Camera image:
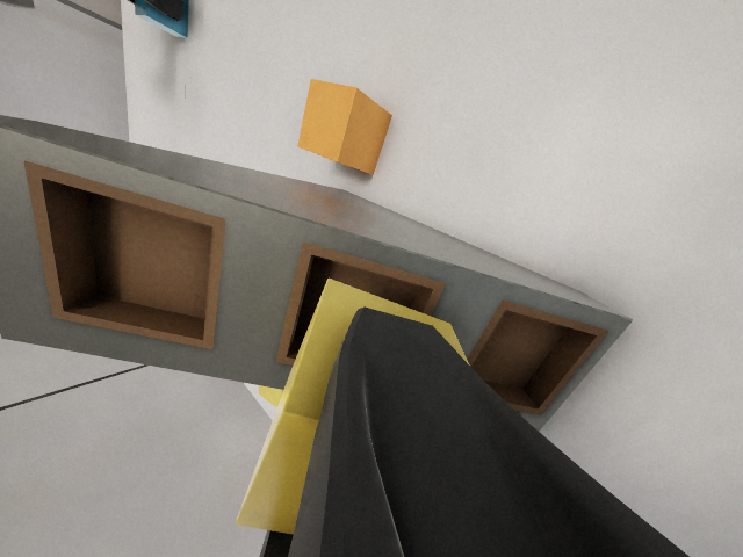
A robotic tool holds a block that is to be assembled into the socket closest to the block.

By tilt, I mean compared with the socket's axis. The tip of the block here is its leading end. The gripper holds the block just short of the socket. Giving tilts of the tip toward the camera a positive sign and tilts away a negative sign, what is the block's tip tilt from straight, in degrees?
+4°
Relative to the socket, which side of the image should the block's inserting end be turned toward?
Left
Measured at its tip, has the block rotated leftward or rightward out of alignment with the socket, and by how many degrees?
Rightward, 3°
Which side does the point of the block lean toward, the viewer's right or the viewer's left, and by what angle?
The viewer's right, 3°
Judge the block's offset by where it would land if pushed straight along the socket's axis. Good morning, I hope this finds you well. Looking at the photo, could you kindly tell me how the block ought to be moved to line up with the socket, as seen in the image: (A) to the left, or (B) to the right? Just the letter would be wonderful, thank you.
A
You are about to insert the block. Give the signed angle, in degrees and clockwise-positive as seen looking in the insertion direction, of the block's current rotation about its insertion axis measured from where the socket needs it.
+5°
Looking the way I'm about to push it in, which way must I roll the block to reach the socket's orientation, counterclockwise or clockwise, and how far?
Counterclockwise, 5°.
